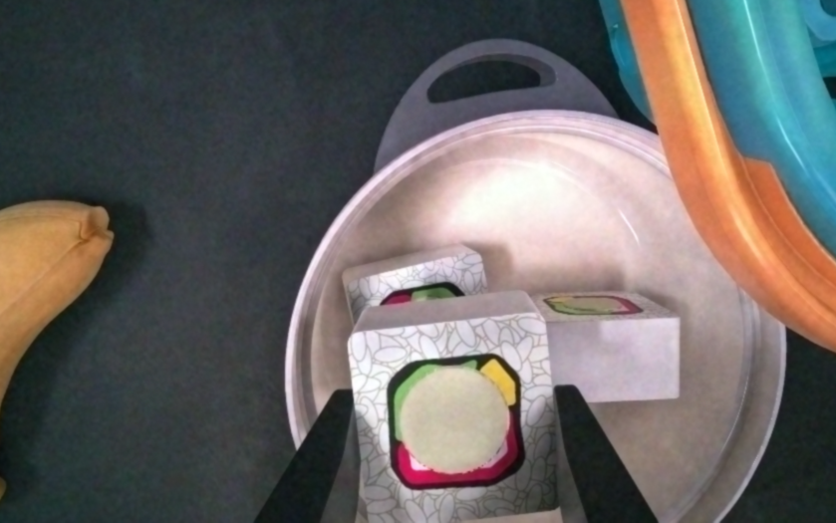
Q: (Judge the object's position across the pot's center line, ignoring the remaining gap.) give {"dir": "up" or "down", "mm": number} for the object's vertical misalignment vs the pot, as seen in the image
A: {"dir": "down", "mm": 1.0}
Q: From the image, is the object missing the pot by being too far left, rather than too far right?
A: Yes
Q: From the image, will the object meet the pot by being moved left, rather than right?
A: No
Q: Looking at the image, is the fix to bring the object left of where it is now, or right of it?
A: The fix is to bring it right.
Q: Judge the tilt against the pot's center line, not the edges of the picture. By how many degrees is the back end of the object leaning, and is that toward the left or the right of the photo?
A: 7°, toward the left.
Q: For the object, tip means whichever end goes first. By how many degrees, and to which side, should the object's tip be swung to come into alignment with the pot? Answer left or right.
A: 7 degrees, left
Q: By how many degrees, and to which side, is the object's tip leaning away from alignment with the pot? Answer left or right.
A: 7 degrees, right
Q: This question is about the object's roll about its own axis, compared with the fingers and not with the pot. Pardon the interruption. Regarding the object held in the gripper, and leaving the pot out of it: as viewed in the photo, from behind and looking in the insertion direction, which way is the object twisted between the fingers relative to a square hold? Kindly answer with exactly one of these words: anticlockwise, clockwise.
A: anticlockwise
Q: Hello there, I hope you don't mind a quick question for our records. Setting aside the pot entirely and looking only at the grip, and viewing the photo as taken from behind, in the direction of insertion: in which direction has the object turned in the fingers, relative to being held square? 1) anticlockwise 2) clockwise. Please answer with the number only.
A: 1
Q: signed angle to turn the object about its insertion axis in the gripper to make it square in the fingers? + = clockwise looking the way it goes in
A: +4°
